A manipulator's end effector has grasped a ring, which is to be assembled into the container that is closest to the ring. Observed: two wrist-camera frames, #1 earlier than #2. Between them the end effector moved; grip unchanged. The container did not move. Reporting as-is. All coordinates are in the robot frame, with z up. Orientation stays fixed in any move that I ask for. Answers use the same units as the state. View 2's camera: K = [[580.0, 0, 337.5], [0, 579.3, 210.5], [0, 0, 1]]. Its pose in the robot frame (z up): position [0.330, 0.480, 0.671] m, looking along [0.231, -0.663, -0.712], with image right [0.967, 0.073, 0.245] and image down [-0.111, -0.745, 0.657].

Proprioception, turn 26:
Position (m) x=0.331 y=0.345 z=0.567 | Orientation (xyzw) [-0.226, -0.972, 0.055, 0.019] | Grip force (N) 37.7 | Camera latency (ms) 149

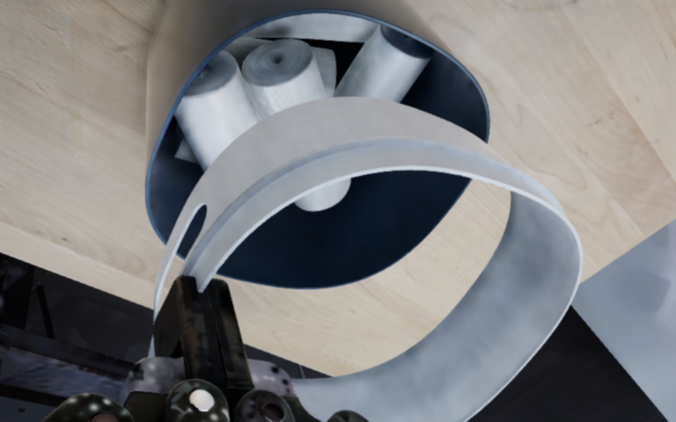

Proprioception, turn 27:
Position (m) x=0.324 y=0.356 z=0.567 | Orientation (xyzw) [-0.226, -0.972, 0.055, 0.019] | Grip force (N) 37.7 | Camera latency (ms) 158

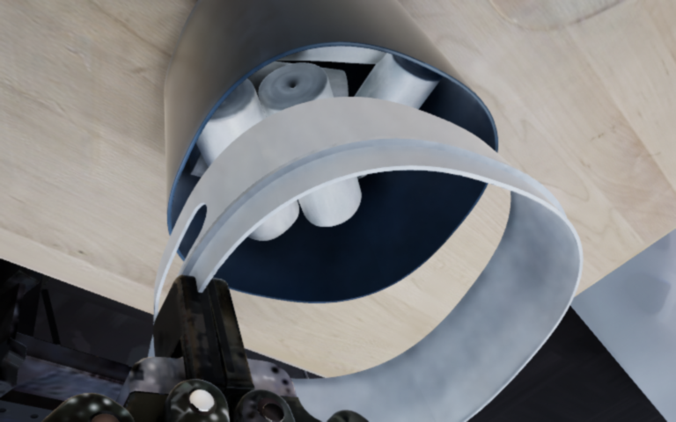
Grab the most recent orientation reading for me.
[-0.226, -0.972, 0.055, 0.019]
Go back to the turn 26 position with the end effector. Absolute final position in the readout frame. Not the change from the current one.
x=0.331 y=0.345 z=0.567
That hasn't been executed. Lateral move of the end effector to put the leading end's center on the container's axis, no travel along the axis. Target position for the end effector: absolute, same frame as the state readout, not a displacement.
x=0.333 y=0.352 z=0.567
